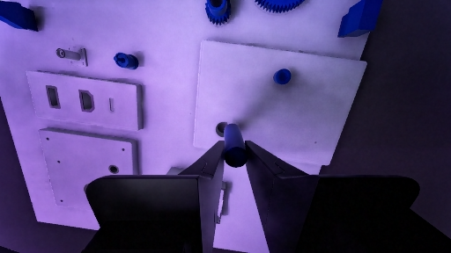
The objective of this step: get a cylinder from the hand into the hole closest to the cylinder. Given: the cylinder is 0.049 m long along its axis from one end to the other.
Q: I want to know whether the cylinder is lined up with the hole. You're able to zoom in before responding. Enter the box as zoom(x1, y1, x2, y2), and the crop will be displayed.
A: zoom(190, 90, 290, 190)
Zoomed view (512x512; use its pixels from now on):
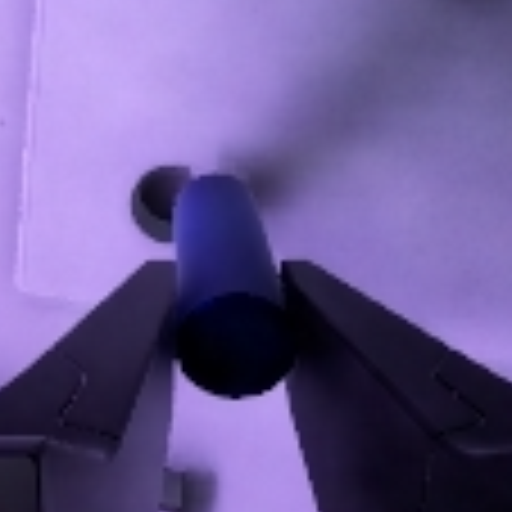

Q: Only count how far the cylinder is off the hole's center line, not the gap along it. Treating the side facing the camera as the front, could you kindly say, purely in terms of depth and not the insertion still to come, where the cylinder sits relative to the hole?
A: In front of it

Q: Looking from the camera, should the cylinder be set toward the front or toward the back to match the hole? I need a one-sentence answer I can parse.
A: It should be set toward the back.

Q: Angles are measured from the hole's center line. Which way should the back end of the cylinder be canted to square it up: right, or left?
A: It should be canted left.

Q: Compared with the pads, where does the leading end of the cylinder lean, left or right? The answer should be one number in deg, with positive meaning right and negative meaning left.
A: 0
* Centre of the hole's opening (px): (172, 205)
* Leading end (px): (215, 210)
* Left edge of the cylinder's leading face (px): (174, 207)
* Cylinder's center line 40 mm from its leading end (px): (230, 312)
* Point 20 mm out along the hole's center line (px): (165, 237)
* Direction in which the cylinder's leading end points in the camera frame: [-0.01, -0.33, 0.94]

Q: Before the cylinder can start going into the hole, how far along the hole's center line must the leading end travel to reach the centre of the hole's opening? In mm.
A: Unclear from this far: probably 5 to 21 mm. A closer look would settle it.
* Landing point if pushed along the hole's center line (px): (215, 198)
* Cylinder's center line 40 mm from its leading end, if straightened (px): (214, 296)
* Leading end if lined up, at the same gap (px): (169, 218)
